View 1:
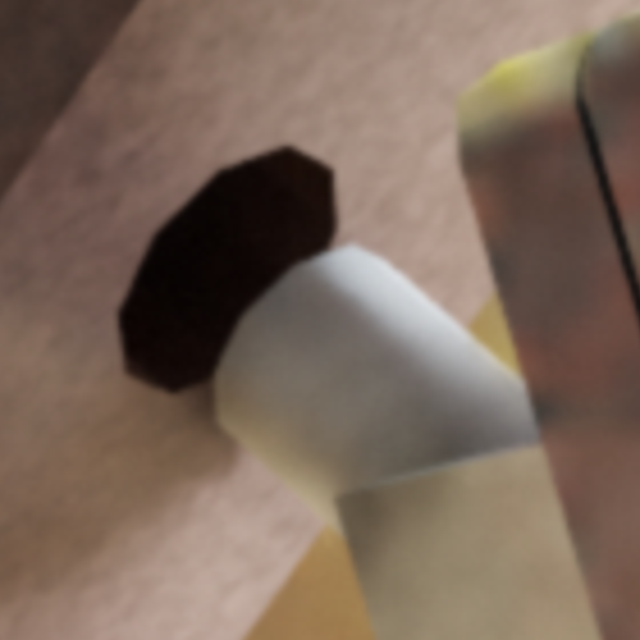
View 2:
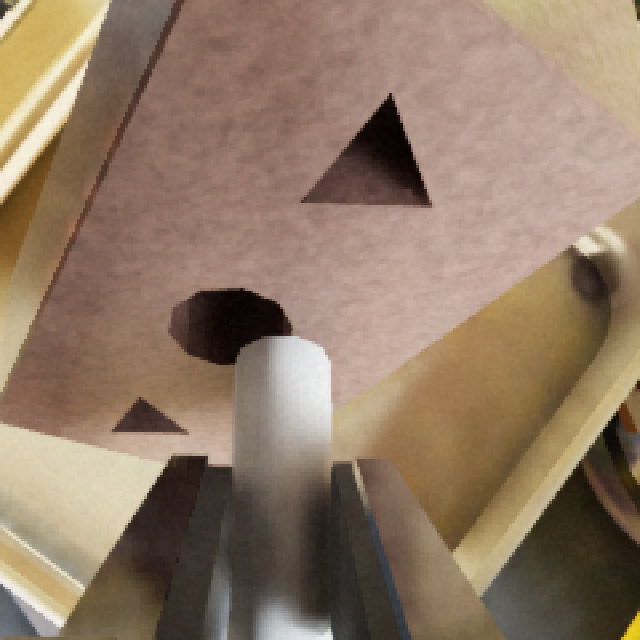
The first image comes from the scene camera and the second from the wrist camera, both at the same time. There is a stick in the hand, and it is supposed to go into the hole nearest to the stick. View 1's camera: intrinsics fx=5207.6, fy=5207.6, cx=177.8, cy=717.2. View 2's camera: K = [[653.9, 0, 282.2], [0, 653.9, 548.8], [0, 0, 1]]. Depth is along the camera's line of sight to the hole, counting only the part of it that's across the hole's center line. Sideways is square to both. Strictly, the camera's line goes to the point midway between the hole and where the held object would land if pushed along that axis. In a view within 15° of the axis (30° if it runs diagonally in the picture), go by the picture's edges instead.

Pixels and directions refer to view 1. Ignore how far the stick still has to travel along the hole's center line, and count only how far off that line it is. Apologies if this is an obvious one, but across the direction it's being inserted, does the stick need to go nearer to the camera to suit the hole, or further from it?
nearer

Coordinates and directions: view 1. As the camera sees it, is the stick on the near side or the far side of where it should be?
the far side
